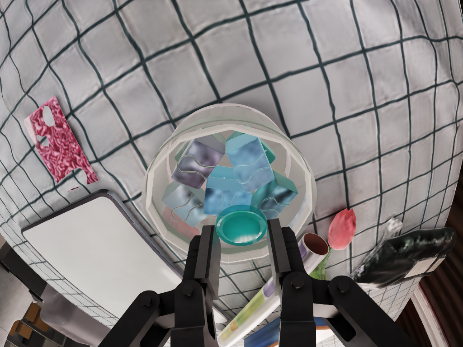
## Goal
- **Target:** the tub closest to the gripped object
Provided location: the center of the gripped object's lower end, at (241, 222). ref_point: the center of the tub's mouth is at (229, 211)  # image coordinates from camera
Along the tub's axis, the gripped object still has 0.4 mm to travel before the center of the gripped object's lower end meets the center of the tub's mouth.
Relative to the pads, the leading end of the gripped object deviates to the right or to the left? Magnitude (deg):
left, 0.1 degrees

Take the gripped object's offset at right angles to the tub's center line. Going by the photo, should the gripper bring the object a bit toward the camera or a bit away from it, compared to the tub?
A bit toward the camera, 9.1 mm.

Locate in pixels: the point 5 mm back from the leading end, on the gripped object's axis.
(241, 229)

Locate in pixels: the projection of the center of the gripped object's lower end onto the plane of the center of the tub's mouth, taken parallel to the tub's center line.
(241, 222)

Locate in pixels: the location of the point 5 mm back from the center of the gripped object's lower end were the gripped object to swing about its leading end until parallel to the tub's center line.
(241, 229)
